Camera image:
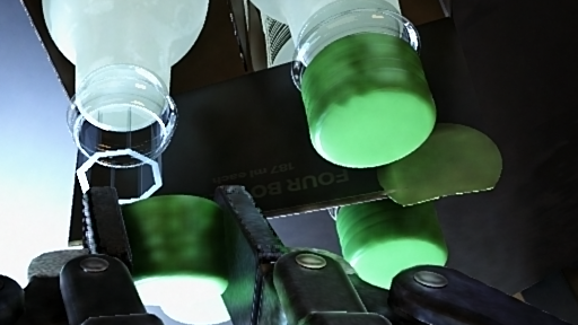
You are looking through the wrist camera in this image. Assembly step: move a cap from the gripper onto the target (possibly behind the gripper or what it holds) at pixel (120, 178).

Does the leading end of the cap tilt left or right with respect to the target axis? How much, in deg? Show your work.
Leading end at (167, 215)
10 mm back along its center line: (170, 258)
If it were straight, that would be at (168, 252)
The difference has a component of 2.4 px right
At about 4.61 px/mm, that's 2.4 / 4.61 = 0.5 mm
Its back end leans asin(0.5 / 10) = 3° that way, so its leading end points left
=> Left, 3°
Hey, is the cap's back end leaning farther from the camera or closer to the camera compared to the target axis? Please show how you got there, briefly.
Leading end at (167, 215)
10 mm back along its center line: (170, 258)
If it were straight, that would be at (168, 252)
The difference has a component of 7.7 px farther from the camera
At about 2.64 px/mm, that's 7.7 / 2.64 = 2.9 mm
Its back end leans asin(2.9 / 10) = 17° that way, so its leading end points closer to the camera
=> Farther
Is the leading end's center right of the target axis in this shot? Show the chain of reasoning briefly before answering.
Leading end at (167, 215), target at (120, 178)
Gap along the axis ≈ 12.0 mm
Pushed straight on, it lands at (166, 175)
Its miss has a component of 46.1 px right
Scale that way ≈ 4.25 px/mm
Offset = 46.1 / 4.25 = 10.8 mm
=> Yes
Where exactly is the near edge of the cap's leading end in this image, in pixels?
(169, 193)
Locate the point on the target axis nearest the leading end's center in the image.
(119, 218)
